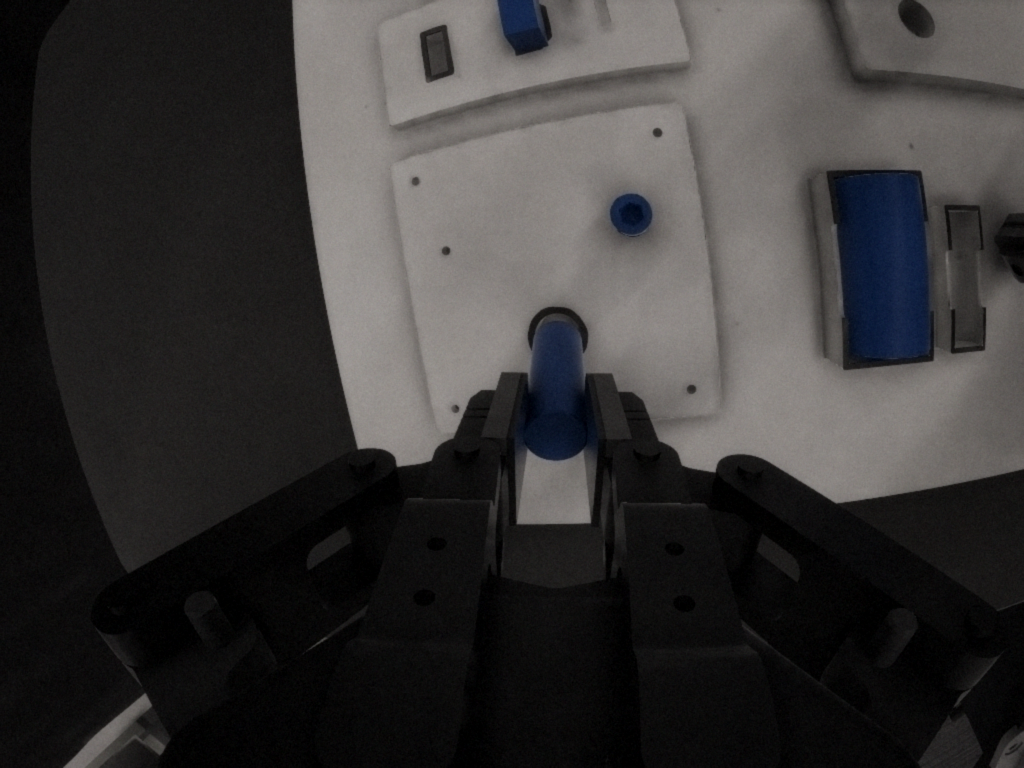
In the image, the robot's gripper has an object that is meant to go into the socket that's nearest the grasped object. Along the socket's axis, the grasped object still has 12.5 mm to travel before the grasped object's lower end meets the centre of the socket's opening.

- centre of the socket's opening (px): (557, 337)
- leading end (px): (557, 342)
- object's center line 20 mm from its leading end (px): (557, 373)
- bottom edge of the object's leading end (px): (557, 363)
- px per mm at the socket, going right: 2.8
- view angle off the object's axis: 27°
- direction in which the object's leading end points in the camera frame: [0.09, -0.54, 0.84]
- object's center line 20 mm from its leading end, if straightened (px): (545, 353)
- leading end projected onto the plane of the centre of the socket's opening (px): (563, 336)

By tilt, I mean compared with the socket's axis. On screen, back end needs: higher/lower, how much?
Higher, 17°

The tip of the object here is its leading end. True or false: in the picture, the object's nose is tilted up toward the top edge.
True

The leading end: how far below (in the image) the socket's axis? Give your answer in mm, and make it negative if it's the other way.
-1

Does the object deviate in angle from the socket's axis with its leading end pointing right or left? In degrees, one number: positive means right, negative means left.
-10

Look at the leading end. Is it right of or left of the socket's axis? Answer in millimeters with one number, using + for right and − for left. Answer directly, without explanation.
2

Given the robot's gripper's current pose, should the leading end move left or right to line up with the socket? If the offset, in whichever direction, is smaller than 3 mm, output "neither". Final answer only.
neither
